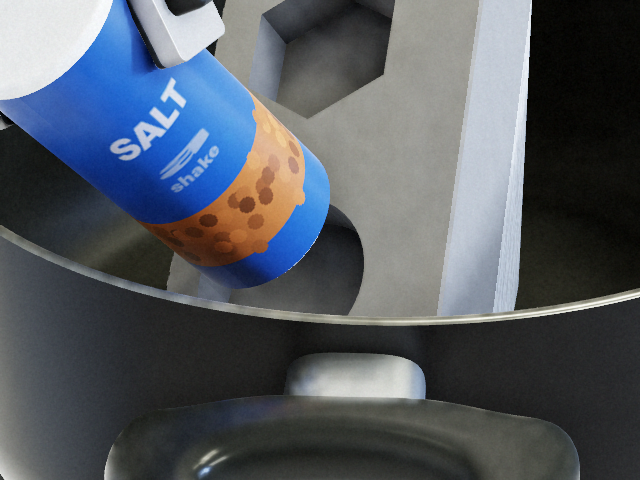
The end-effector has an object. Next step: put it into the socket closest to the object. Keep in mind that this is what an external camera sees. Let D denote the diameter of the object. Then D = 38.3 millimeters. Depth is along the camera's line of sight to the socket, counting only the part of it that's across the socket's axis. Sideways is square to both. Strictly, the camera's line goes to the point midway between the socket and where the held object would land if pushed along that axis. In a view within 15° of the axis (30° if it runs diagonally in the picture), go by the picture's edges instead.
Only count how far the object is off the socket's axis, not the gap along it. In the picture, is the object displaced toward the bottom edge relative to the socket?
No
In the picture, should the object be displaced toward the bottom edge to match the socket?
Yes
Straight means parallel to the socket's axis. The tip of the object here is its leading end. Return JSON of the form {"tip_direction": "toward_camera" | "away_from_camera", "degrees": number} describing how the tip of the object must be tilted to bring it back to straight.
{"tip_direction": "away_from_camera", "degrees": 6}
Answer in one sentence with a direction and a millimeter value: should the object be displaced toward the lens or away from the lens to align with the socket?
It should be displaced 6.5 mm toward the lens.
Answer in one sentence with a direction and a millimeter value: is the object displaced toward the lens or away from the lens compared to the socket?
It is displaced 6.5 mm away from the lens.
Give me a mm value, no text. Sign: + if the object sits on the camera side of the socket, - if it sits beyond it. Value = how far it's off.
-6.5
